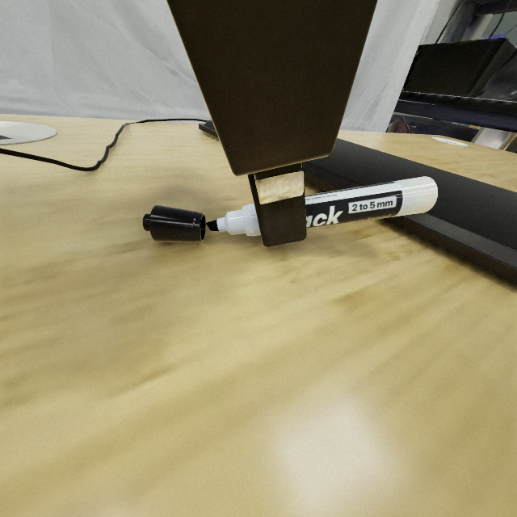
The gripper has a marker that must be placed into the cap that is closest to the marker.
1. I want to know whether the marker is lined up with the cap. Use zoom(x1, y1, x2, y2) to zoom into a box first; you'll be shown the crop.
zoom(170, 180, 270, 280)
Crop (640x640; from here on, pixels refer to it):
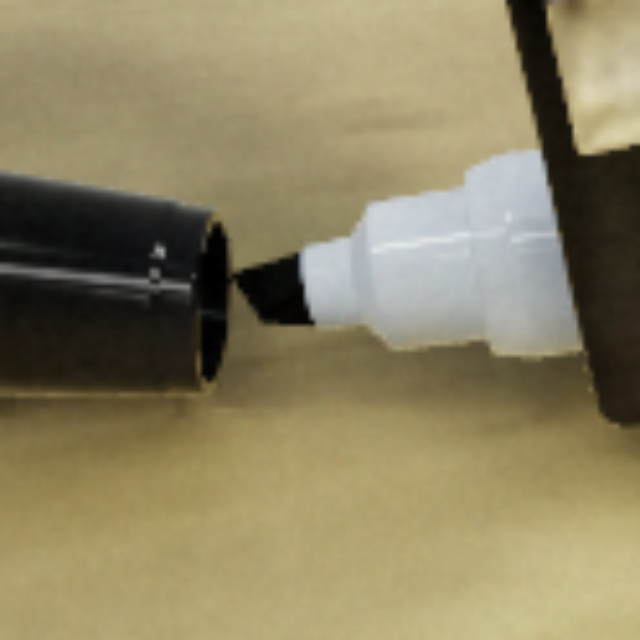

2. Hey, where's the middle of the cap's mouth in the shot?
(214, 303)

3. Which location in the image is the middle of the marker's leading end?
(232, 292)

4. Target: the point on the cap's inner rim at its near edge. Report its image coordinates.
(197, 302)

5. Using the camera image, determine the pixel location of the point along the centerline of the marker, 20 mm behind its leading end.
(470, 257)

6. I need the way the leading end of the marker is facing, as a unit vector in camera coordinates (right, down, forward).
[-0.99, 0.14, 0.03]

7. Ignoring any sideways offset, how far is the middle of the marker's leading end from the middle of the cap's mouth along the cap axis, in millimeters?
1.0 mm

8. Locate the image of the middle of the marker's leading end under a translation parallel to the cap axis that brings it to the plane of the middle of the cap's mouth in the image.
(220, 291)

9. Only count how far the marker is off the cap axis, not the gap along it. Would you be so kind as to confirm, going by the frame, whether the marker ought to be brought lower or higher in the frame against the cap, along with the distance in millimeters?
Lower, 1.0 mm

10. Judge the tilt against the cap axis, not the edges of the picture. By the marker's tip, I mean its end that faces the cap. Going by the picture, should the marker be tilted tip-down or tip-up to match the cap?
tip-up

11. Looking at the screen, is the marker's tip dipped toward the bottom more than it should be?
Yes
